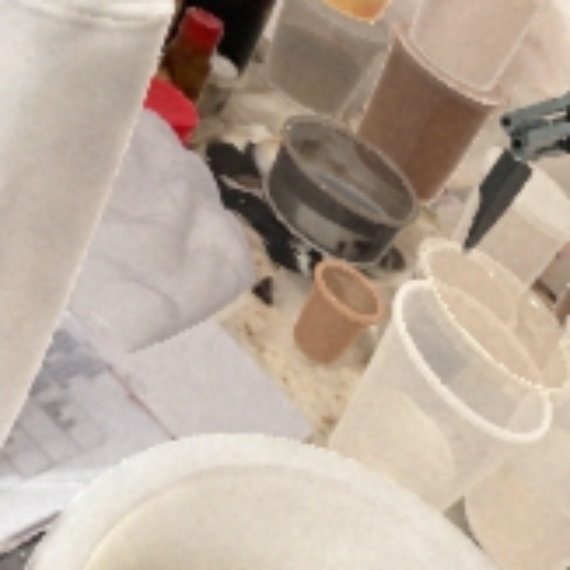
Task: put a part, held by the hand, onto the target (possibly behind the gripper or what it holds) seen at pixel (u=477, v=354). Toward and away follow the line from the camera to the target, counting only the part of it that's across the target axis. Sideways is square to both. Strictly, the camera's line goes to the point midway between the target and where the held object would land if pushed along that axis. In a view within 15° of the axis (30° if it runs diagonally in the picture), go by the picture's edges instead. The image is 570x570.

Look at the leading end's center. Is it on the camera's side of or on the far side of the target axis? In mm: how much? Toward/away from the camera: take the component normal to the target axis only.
Unclear from this view: probably between 16.0 mm to the camera's side and 2.0 mm to the far side. I'd look again from closer, or from another side.
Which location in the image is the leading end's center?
[496, 325]
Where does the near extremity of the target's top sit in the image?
[447, 393]
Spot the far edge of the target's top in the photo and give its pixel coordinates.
[502, 320]
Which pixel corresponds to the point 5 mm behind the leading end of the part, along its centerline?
[501, 318]
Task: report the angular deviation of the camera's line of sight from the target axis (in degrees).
64.2°
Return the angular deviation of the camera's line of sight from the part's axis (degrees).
66.2°
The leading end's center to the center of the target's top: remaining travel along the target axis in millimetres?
20.0 mm
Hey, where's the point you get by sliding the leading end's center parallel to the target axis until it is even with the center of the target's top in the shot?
[475, 353]
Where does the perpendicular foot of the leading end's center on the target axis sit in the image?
[497, 326]
